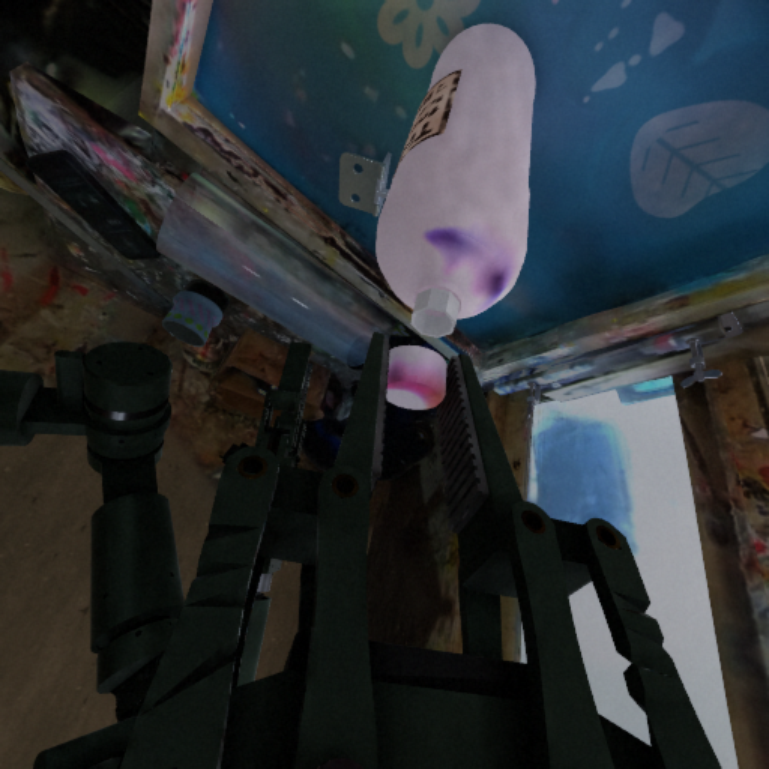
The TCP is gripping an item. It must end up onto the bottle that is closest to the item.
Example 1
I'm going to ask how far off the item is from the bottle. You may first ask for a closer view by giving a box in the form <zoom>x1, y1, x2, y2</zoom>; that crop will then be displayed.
<zoom>330, 240, 520, 430</zoom>
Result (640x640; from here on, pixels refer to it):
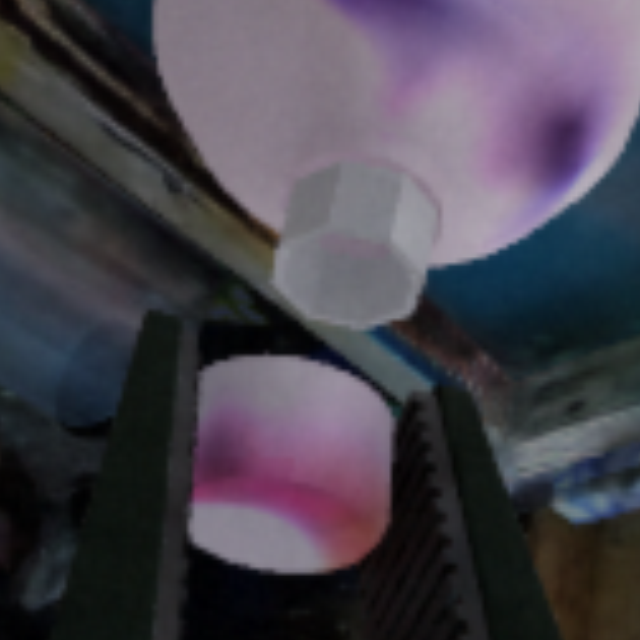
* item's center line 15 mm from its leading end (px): [273, 522]
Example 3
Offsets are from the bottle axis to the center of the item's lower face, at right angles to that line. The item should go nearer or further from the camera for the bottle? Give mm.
Further, 5.3 mm.
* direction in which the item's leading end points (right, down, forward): [0.14, -0.86, 0.49]
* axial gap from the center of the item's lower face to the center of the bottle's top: 28.2 mm
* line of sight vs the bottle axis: 51°
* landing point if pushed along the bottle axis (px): [326, 250]
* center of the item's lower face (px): [285, 418]
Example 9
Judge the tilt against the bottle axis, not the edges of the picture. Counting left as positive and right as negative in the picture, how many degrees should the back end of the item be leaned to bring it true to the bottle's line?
6°
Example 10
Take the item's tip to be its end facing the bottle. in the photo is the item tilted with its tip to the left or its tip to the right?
left
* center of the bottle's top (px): [345, 280]
